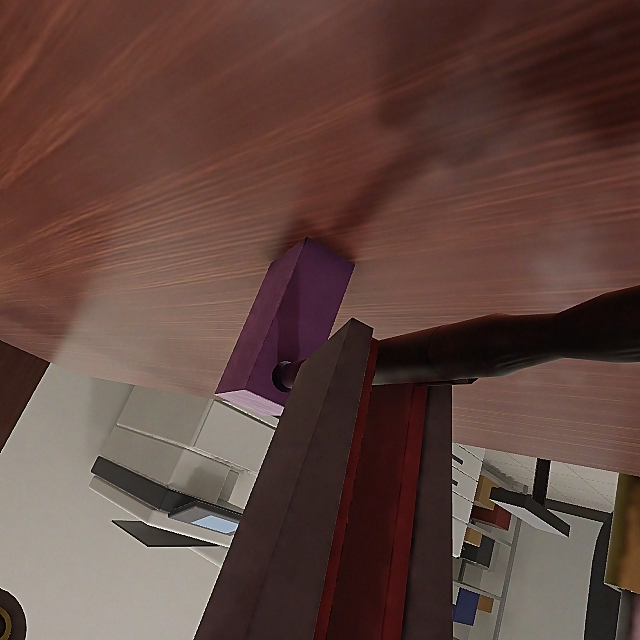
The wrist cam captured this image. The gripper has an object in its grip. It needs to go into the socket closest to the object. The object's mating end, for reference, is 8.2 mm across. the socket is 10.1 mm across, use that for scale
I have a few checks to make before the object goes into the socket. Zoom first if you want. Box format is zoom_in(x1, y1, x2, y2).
zoom_in(230, 330, 330, 430)
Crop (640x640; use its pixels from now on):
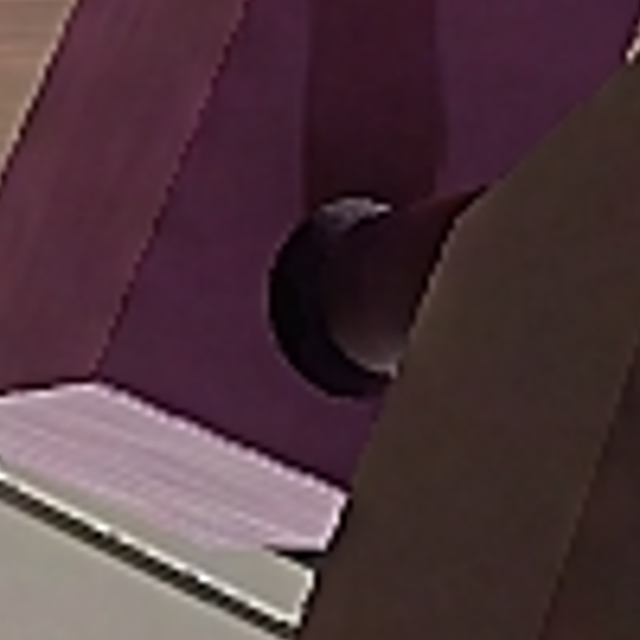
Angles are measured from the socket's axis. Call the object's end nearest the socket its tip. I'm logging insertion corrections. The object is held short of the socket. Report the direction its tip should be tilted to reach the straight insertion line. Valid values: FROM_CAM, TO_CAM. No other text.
TO_CAM
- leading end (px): (392, 292)
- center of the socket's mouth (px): (360, 300)
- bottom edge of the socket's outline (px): (378, 398)
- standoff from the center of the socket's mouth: 3.5 mm
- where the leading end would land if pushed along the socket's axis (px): (365, 297)
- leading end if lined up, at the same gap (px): (387, 295)
